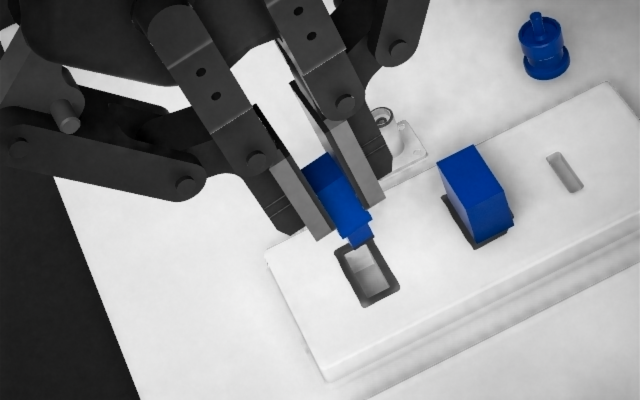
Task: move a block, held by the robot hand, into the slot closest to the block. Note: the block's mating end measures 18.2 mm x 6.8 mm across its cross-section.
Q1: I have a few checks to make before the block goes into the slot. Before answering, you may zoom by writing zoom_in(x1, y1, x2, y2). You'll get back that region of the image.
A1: zoom_in(280, 130, 510, 360)
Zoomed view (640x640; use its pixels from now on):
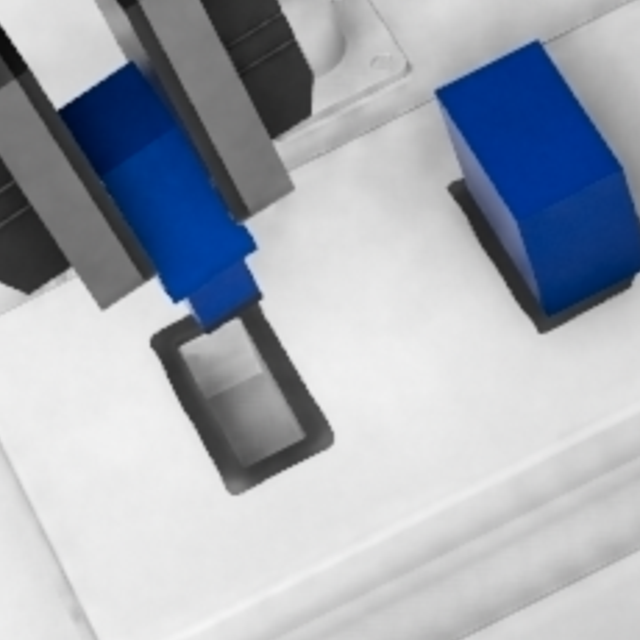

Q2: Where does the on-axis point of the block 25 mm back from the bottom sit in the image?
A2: [119, 124]

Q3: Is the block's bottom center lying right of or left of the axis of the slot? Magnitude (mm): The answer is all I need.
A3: Right, 0.7 mm

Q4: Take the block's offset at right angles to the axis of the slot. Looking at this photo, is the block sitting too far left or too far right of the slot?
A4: It's sitting too far right.

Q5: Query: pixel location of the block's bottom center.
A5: [191, 256]

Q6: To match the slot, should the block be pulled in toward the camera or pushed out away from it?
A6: Pushed out

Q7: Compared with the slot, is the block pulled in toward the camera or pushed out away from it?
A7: Pulled in

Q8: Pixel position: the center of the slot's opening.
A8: [240, 389]

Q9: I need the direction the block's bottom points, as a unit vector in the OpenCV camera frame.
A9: [0.29, 0.52, 0.81]

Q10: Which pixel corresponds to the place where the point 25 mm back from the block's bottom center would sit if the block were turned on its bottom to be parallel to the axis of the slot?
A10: [124, 97]

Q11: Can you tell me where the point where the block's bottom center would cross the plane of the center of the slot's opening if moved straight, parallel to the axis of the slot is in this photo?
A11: [248, 392]

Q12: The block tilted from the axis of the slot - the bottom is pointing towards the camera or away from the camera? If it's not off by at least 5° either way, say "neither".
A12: Away

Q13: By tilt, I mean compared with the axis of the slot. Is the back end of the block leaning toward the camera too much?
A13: Yes

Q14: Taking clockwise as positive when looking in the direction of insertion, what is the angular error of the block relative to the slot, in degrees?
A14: -7°

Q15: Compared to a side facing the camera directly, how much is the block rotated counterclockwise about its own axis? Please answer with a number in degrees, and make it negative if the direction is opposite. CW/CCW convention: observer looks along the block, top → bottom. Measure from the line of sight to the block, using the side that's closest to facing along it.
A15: 7

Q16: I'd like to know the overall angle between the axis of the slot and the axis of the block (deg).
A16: 7°
